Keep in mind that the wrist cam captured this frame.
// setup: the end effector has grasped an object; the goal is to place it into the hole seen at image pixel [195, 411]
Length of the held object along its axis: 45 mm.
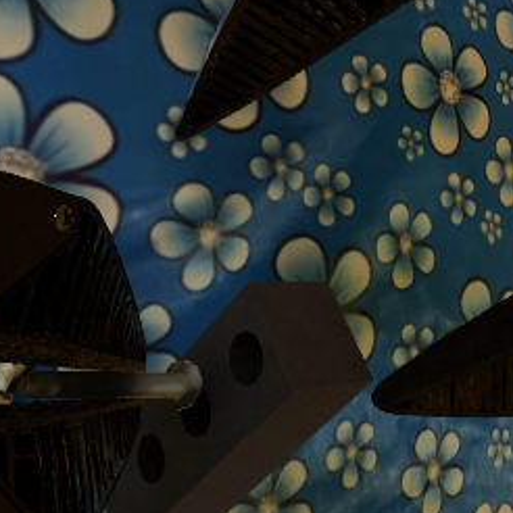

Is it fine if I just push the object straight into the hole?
No. Tilt the object's back end 4° down in the image and 14° farther from the camera, pivoting on its leading end. Move the object 6.6 mm down in the image and 8.2 mm farther from the camera. Then push it straight in.
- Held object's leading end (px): [189, 384]
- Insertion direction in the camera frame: [0.62, 0.05, 0.78]
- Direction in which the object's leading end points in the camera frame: [0.42, 0.16, 0.89]

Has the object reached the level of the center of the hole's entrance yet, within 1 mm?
No
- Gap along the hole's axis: 6.6 mm
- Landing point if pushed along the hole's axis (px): [213, 382]
